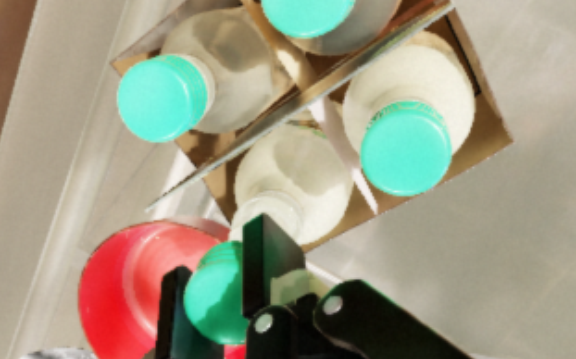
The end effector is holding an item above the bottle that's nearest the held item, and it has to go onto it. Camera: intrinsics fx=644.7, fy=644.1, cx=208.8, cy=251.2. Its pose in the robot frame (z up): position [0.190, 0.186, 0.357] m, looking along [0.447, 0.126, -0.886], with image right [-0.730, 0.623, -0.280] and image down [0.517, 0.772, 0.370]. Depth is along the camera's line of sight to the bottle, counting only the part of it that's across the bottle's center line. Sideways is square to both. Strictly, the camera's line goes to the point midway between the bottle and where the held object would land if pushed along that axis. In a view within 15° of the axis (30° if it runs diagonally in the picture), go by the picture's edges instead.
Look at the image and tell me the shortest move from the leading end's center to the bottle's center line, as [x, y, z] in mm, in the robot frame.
[0.4, -0.1, 0.0]

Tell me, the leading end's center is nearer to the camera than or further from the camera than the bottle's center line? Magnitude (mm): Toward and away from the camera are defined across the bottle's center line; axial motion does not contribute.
0.3 mm nearer

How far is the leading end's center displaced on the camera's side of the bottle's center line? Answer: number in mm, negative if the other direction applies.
+0.3

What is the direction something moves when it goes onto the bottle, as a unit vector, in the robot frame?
[0.00, 0.00, -1.00]

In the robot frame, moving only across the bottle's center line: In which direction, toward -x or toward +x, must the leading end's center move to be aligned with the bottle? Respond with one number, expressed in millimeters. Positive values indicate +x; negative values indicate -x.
+0.4

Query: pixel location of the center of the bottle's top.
[256, 248]

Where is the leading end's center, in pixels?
[239, 279]

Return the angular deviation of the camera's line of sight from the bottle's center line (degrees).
25

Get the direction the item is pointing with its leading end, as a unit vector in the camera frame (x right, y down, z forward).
[0.23, -0.42, 0.88]

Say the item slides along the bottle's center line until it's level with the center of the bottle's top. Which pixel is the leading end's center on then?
[257, 248]

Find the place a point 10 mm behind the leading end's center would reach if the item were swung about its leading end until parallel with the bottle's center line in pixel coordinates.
[231, 293]

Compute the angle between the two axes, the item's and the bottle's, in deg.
4
